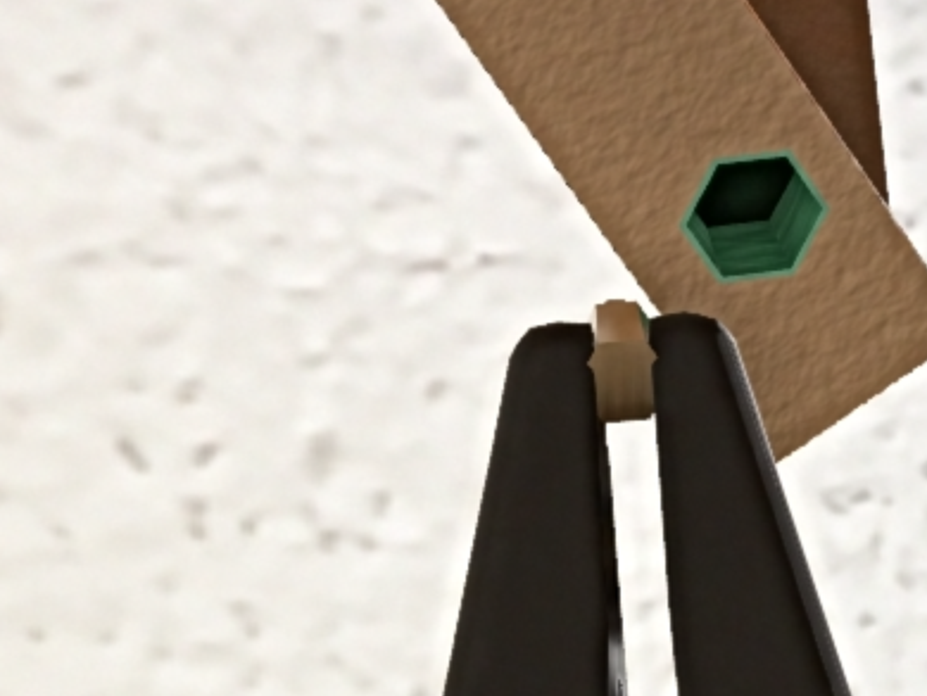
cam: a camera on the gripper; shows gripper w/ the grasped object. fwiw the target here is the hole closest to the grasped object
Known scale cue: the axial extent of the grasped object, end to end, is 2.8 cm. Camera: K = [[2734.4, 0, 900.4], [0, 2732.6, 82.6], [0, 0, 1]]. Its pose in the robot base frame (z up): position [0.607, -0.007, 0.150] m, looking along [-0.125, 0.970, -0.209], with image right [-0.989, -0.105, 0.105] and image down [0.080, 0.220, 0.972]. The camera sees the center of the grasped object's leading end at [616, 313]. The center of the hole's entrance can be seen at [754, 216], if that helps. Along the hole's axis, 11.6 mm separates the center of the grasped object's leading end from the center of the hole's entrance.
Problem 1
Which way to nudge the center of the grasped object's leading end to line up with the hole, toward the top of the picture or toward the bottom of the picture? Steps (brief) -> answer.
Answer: Leading end at [616, 313], hole at [754, 216]
Gap along the axis ≈ 11.6 mm
Pushed straight in, it lands at [609, 266]
Its miss has a component of 45.2 px toward the bottom of the picture
Scale that way ≈ 16.83 px/mm
Offset = 45.2 / 16.83 = 2.7 mm
Answer: up
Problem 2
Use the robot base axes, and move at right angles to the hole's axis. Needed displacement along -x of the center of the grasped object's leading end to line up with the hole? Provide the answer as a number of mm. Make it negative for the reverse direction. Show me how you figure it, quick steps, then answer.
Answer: Move right ≈ 8.5 mm, along [-1.00, 0.02, 0.06]
Move toward the bottom of the picture ≈ -2.7 mm, along [0.06, 0.37, 0.93]
x: 8.5 × -1.0 + -2.7 × 0.06 = -8.7 mm
Answer: 8.7
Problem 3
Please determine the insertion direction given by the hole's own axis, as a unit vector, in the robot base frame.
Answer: [0.00, 0.93, -0.37]
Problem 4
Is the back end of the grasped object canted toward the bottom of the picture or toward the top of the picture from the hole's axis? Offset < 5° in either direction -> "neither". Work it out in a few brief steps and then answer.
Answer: Leading end at [616, 313]
20 mm back along its center line: [621, 358]
If it were straight, that would be at [630, 413]
The difference has a component of 54.1 px toward the top of the picture
At about 20.81 px/mm, that's 54.1 / 20.81 = 2.6 mm
Its back end leans asin(2.6 / 20) = 7° that way, so its leading end points toward the bottom of the picture
Answer: up
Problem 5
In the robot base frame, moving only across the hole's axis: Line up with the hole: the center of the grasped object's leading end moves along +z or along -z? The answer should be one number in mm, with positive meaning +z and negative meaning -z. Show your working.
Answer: Move right ≈ 8.5 mm, along [-1.00, 0.02, 0.06]
Move toward the bottom of the picture ≈ -2.7 mm, along [0.06, 0.37, 0.93]
z: 8.5 × 0.06 + -2.7 × 0.93 = -2.0 mm
Answer: -2.0
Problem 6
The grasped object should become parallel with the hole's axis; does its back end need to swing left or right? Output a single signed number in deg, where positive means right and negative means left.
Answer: 1
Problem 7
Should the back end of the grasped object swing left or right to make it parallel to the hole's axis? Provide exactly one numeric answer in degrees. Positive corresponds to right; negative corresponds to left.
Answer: 1
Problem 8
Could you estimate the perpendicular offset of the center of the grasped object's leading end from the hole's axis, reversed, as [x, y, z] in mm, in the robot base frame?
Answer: [-8.6, -0.8, -2.0]
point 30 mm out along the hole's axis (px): [807, 343]
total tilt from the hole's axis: 8°
